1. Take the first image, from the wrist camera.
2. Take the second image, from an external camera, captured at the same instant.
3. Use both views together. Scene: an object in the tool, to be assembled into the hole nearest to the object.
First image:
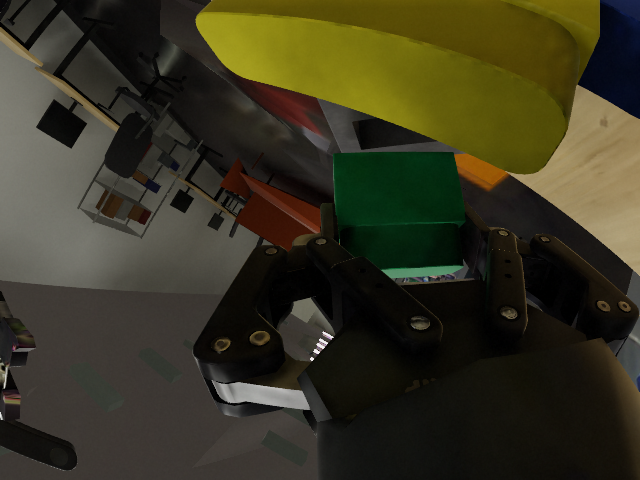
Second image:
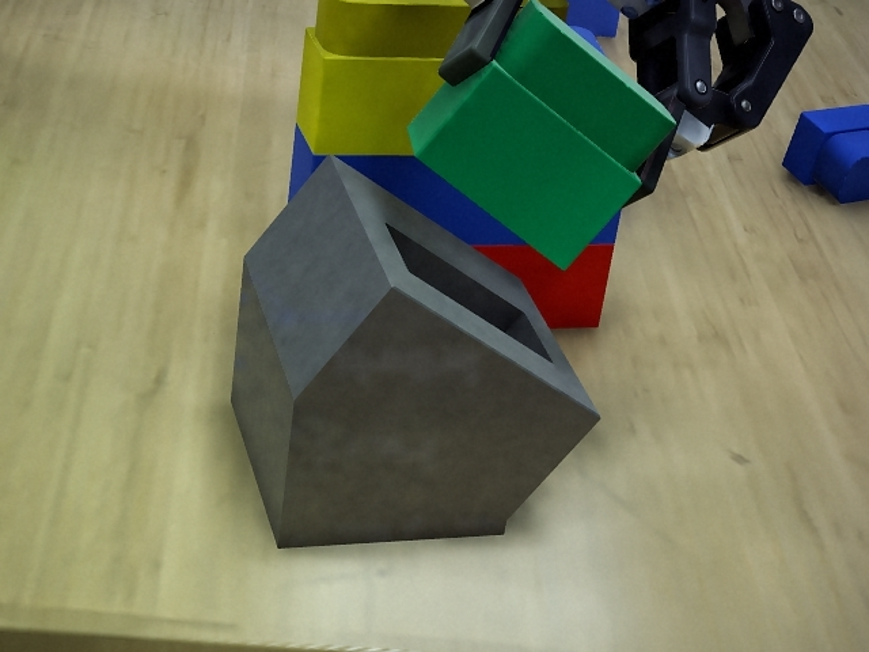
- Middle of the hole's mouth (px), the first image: (410,130)
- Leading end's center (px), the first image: (391,166)
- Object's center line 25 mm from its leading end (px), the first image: (396,209)
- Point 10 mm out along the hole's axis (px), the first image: (412,144)
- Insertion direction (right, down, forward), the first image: [-0.02, -0.97, 0.26]
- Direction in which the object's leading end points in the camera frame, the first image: [-0.03, -0.96, 0.27]
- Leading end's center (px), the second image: (485,199)
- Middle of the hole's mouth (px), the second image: (469,293)
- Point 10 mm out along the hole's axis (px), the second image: (489,270)
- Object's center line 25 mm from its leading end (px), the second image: (535,140)
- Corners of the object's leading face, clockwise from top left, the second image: (406,126), (550,238), (564,272), (414,156)
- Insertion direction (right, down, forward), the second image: [-0.64, 0.73, 0.26]
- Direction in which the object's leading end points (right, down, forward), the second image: [-0.64, 0.73, 0.25]
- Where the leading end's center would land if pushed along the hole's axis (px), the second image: (431,260)
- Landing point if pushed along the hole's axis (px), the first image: (385,125)
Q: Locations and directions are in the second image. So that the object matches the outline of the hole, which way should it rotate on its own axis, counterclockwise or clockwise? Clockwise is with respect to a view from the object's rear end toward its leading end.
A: Counterclockwise
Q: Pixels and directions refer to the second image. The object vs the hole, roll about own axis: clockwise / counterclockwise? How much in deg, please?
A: 12.6 degrees clockwise
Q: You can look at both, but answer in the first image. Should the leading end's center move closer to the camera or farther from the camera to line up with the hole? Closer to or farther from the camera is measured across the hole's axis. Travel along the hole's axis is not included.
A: Farther
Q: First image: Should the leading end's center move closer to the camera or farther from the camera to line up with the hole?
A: Farther
